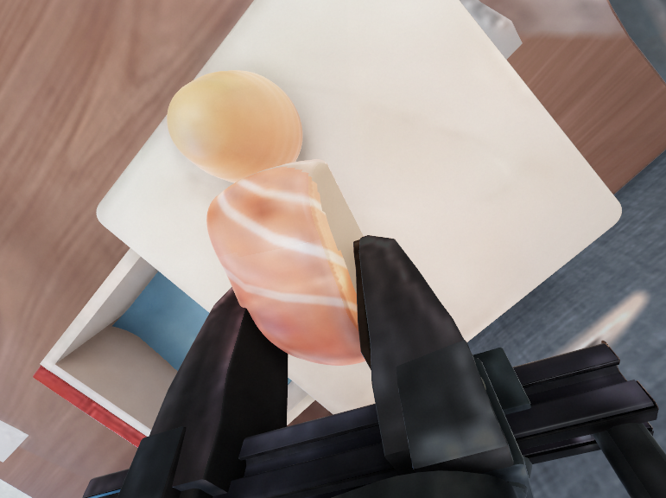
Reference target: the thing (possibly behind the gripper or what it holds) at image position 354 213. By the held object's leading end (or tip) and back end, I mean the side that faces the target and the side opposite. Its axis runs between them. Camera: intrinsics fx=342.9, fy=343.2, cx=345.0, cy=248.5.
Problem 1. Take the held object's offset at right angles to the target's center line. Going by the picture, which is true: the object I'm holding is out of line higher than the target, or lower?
lower
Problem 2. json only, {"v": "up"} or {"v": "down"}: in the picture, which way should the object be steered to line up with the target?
{"v": "up"}
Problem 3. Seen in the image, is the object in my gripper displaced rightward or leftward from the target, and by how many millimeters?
Leftward, 11 mm
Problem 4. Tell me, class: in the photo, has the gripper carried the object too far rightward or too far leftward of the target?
It has carried it too far leftward.
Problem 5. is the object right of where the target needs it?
no
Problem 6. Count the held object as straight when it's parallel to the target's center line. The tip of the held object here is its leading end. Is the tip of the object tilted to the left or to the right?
The tip is tilted to the right.
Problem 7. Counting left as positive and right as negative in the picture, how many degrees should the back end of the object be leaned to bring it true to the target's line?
-8°
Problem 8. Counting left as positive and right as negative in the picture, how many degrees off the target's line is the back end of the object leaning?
8°
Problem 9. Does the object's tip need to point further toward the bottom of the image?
Yes
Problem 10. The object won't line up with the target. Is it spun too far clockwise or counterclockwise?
It's spun 24° too far clockwise.
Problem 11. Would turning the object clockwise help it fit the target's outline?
No.
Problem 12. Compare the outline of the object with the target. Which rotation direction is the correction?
Counterclockwise
